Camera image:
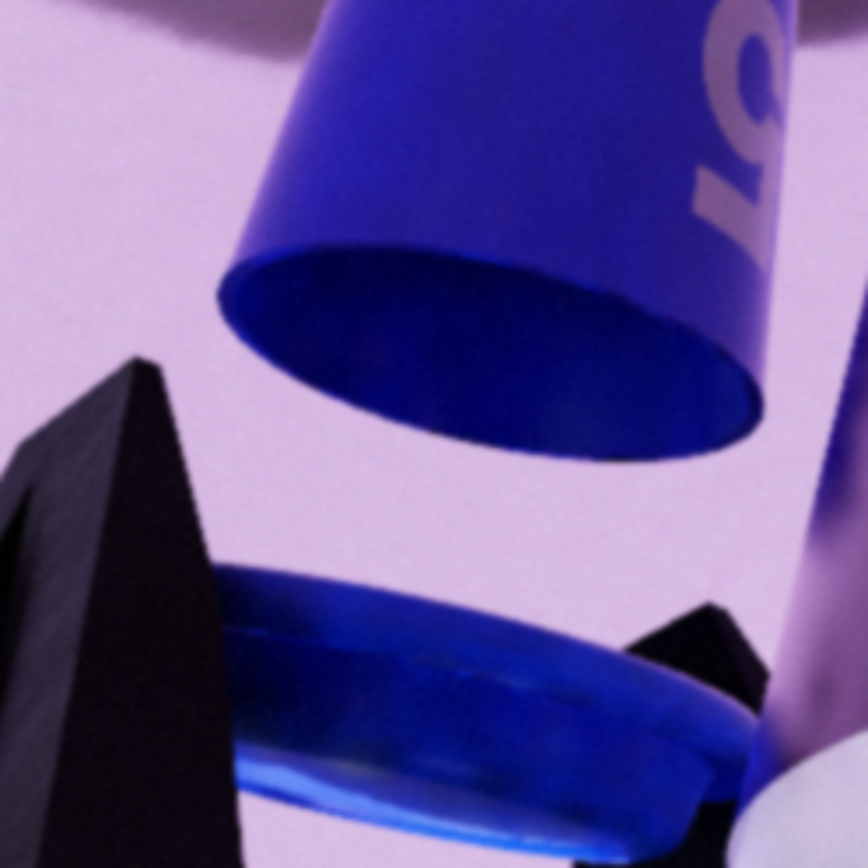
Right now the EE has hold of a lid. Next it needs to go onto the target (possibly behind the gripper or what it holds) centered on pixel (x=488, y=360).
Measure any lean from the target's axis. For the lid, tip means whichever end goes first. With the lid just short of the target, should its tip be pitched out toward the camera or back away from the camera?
Back away from the camera

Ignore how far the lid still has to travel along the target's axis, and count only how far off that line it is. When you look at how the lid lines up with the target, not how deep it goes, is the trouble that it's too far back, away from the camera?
No

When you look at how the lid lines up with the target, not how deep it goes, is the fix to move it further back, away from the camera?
Yes

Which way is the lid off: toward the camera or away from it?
Toward the camera, 3 mm.
